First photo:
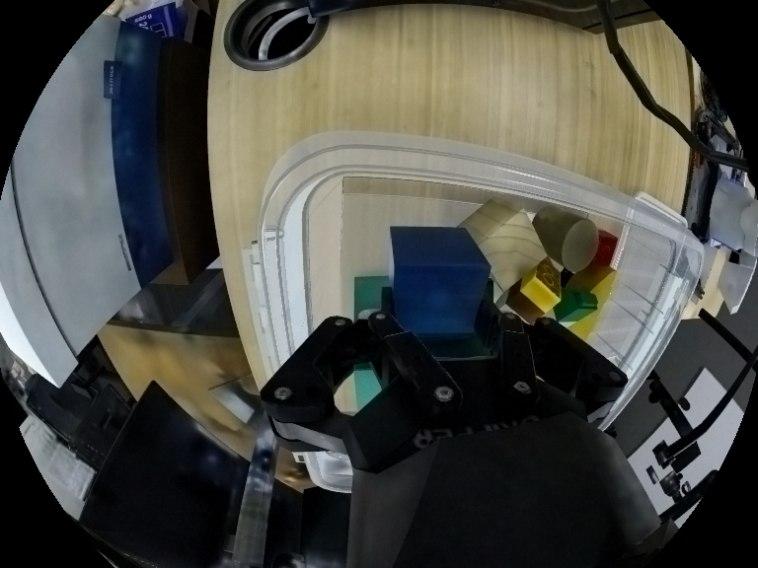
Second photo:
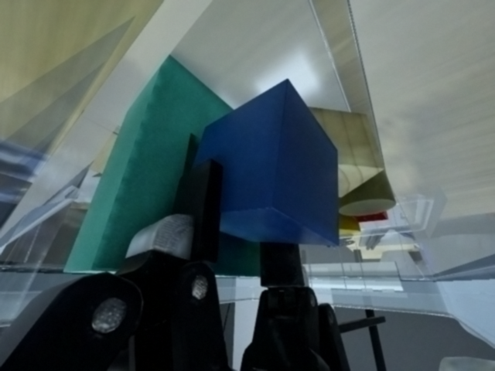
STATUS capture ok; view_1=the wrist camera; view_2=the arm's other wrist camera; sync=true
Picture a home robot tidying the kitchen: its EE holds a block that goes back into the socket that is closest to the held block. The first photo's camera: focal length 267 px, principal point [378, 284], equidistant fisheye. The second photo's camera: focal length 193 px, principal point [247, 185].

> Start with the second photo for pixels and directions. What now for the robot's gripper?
Swing the block's rear end 6° up in the image and 5° farther from the camera, pivoting on its leading end. Roll it 4° counterclockwise, as seen from its rear end. Then slide it straight in.
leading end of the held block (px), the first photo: [427, 310]
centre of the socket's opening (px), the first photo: [426, 317]
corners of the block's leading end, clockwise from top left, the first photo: [388, 289], [454, 288], [472, 335], [391, 338]
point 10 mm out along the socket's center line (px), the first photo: [427, 305]
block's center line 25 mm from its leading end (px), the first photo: [431, 281]
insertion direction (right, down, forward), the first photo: [0.00, 0.89, 0.46]
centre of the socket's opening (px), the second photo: [222, 189]
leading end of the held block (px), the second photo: [229, 187]
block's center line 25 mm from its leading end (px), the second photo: [263, 180]
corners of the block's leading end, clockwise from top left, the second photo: [205, 126], [262, 169], [251, 241], [175, 216]
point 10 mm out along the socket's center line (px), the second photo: [233, 185]
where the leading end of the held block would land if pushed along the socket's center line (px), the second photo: [222, 190]
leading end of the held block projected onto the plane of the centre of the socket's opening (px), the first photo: [426, 318]
